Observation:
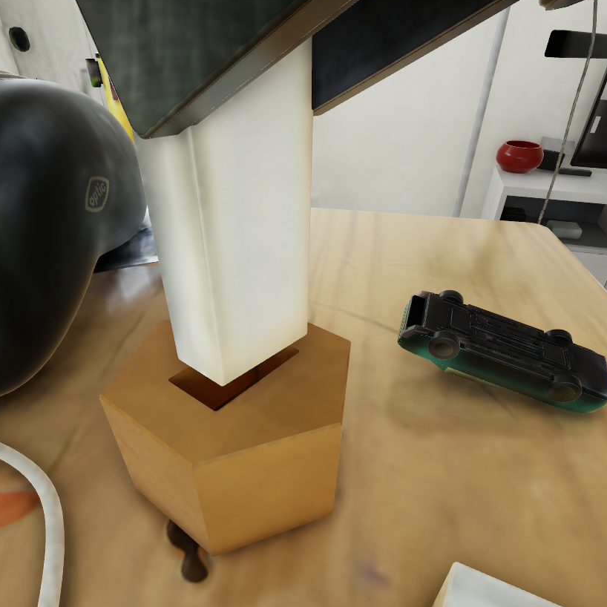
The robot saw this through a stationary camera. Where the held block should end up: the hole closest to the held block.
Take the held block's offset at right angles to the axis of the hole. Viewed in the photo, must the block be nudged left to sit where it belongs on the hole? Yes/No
Yes
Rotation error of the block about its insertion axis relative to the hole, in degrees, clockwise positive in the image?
+2
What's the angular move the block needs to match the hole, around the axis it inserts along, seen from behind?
2 degrees counterclockwise
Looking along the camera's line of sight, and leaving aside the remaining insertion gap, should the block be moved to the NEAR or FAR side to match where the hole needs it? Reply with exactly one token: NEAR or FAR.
FAR
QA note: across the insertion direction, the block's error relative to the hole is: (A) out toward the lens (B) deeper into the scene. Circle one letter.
A
